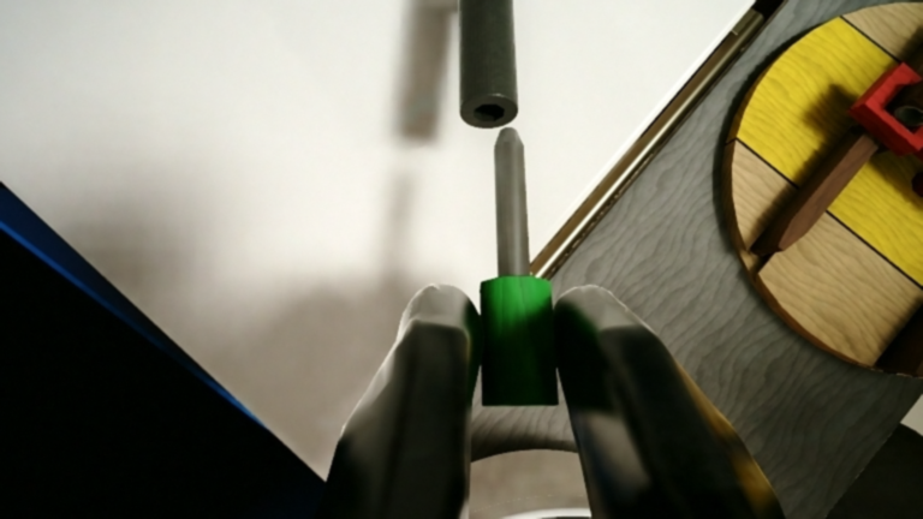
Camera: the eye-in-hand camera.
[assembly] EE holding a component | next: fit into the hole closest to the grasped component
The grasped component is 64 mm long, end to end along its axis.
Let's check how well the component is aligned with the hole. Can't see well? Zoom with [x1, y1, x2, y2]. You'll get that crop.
[370, 10, 630, 270]
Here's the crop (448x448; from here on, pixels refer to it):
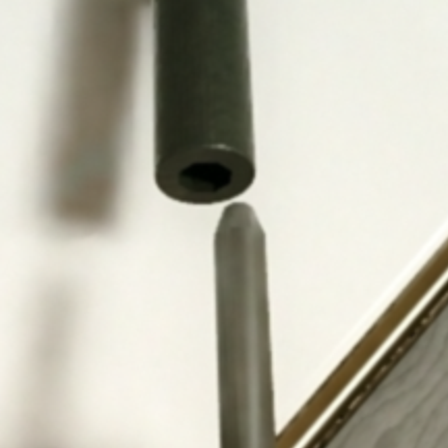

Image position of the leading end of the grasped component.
[237, 208]

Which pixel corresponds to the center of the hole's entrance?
[204, 177]

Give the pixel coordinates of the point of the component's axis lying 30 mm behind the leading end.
[245, 409]

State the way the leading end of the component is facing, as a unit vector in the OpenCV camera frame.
[-0.01, -0.95, 0.30]

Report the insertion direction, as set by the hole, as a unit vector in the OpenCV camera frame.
[-0.01, -0.96, 0.28]

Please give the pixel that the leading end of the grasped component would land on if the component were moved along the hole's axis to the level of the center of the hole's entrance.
[234, 144]

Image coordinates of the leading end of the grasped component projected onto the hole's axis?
[206, 238]

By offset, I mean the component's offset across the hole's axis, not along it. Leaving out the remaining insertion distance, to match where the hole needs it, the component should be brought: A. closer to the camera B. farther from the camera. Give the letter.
B

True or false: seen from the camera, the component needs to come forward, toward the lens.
False

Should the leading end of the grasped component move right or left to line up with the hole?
left

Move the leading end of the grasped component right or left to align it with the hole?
left

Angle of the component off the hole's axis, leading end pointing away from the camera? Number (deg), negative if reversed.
1
